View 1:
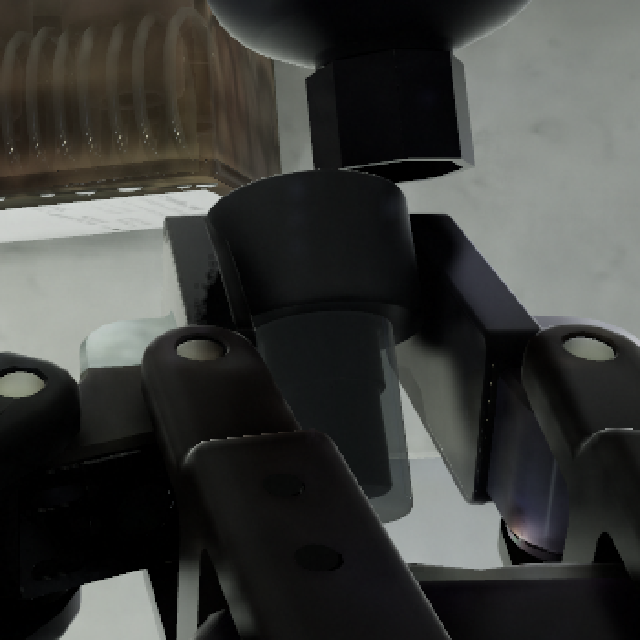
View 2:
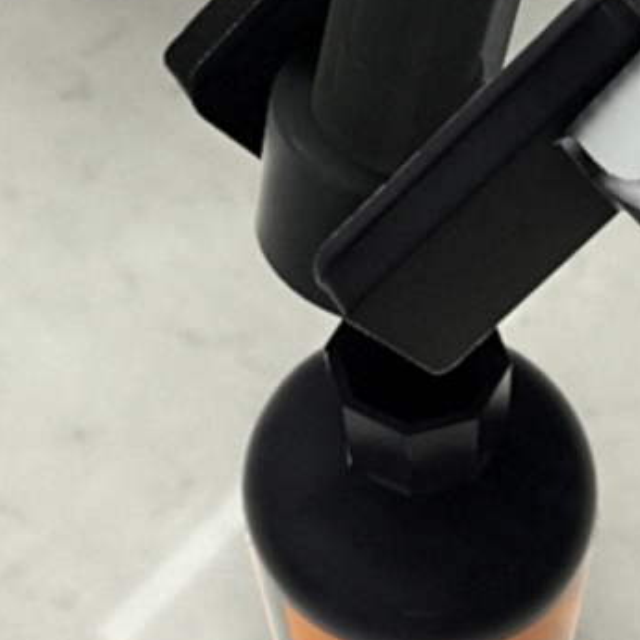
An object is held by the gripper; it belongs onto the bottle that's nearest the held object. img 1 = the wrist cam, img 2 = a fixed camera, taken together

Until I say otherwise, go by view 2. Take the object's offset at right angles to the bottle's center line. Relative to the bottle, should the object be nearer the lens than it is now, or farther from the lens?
Nearer
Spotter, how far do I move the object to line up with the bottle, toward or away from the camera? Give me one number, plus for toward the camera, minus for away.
+11.8 mm
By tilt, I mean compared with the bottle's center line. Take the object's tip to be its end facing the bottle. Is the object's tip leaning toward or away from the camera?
It's leaning toward the camera.
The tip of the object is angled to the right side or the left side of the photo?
It is angled to the left side.
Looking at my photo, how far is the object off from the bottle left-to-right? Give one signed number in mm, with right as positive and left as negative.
-4.5 mm
